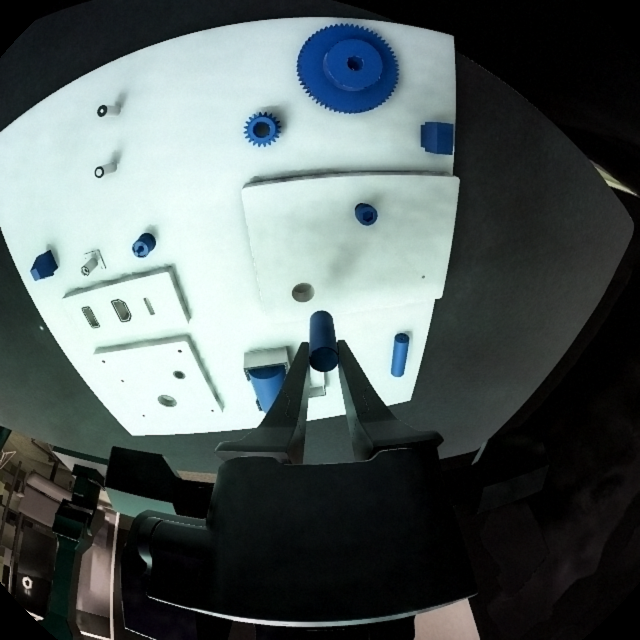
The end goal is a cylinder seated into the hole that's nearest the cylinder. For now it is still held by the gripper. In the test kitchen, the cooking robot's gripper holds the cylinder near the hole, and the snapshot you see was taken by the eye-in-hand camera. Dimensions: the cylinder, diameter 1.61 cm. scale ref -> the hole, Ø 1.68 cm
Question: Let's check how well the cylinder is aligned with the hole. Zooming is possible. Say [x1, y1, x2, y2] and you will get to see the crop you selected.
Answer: [190, 250, 370, 430]
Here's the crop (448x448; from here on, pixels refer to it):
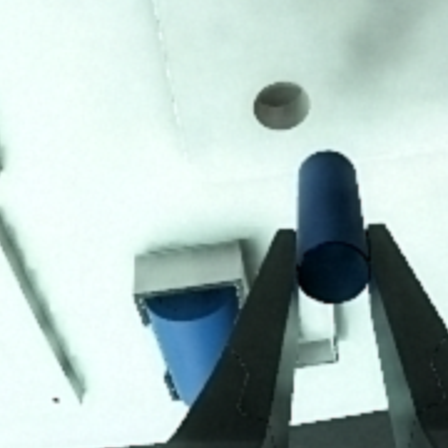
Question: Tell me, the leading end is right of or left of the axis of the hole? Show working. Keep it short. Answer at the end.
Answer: Leading end at (327, 176), hole at (282, 106)
Gap along the axis ≈ 25.4 mm
Pushed straight in, it lands at (313, 125)
Its miss has a component of 25.9 px right
Scale that way ≈ 3.35 px/mm
Offset = 25.9 / 3.35 = 7.7 mm
So: Right
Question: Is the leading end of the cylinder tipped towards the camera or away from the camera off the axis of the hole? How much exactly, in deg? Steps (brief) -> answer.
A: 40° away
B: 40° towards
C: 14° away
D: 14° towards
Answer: If it were straight, the cylinder would be seen about 39° from end-on
It's seen about 25° from end-on
Its back end leans 39 - 25 = 14° towards the camera, so its leading end points away from the camera
So: C
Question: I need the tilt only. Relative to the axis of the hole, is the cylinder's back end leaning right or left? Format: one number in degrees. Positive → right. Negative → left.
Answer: -5
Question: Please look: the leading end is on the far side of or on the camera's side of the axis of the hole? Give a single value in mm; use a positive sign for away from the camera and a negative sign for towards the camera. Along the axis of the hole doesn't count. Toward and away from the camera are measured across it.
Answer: 9.3
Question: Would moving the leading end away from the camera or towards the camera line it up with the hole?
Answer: Towards
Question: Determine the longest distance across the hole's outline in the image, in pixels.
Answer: 57
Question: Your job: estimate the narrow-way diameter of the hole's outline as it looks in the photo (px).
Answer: 48
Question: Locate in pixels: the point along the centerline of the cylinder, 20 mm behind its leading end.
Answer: (329, 210)
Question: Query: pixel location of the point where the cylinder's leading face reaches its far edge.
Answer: (332, 202)
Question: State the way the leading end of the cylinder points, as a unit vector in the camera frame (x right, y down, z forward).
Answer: [-0.02, -0.42, 0.91]
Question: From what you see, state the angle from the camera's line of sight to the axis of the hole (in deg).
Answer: 32
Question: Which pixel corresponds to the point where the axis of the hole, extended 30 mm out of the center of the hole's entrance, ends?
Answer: (294, 167)
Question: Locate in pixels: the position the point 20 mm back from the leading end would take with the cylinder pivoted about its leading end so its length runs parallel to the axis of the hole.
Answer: (339, 224)
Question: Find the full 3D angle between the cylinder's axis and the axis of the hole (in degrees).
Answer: 15
